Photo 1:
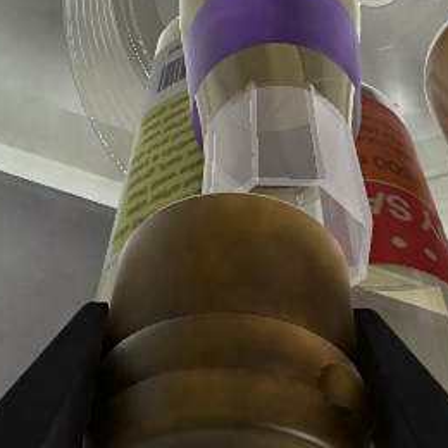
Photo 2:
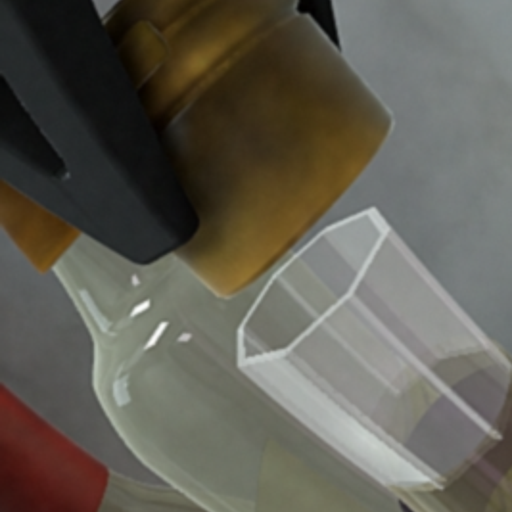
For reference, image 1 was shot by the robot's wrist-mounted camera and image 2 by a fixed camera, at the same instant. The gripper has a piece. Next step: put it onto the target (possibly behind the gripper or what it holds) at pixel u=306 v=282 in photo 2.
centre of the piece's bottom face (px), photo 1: (232, 274)
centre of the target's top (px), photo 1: (284, 248)
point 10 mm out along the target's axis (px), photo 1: (287, 295)
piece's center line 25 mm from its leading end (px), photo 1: (227, 437)
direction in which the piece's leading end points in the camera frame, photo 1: [0.03, -0.52, 0.85]
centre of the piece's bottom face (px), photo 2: (304, 204)
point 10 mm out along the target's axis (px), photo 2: (255, 226)
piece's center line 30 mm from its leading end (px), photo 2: (158, 38)
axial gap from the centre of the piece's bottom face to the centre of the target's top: 6.7 mm
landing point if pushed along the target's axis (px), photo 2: (335, 240)
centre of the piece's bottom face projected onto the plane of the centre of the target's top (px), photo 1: (233, 244)
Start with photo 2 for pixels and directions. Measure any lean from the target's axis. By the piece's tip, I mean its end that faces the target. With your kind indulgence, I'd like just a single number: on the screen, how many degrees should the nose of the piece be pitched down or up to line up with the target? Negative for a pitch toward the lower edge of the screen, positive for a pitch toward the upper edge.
-4°
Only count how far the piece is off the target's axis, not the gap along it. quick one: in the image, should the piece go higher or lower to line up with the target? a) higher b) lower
b
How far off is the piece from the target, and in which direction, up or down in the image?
6.7 mm up
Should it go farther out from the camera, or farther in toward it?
Farther in toward the camera, 4.3 mm.
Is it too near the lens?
No
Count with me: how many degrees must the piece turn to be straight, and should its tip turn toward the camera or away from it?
5 degrees, away from the camera.
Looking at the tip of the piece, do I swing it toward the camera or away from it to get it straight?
Away
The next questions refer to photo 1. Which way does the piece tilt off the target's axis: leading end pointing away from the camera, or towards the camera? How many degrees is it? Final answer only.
towards, 6 deg
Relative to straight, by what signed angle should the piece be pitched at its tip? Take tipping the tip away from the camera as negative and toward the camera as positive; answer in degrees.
-6°
